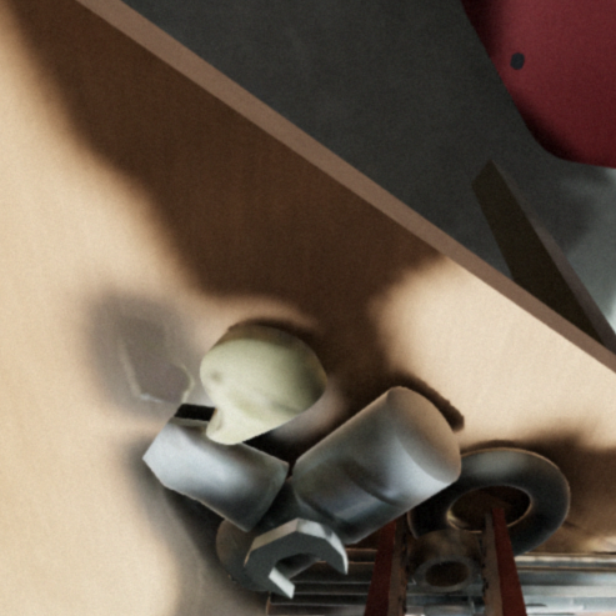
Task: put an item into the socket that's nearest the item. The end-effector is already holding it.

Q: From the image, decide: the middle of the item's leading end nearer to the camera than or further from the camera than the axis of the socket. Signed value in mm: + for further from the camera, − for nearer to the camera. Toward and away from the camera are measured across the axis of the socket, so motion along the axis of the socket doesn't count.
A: +6
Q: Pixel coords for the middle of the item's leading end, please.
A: (444, 551)
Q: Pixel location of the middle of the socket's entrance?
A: (491, 521)
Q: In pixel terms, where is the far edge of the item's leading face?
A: (448, 571)
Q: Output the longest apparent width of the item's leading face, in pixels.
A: 73
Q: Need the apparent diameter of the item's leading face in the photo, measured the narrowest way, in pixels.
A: 42
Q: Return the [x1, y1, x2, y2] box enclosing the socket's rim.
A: [439, 485, 544, 553]
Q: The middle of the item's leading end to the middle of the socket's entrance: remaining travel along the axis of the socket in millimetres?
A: 3 mm
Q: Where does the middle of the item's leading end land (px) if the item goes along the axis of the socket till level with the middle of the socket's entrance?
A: (442, 542)
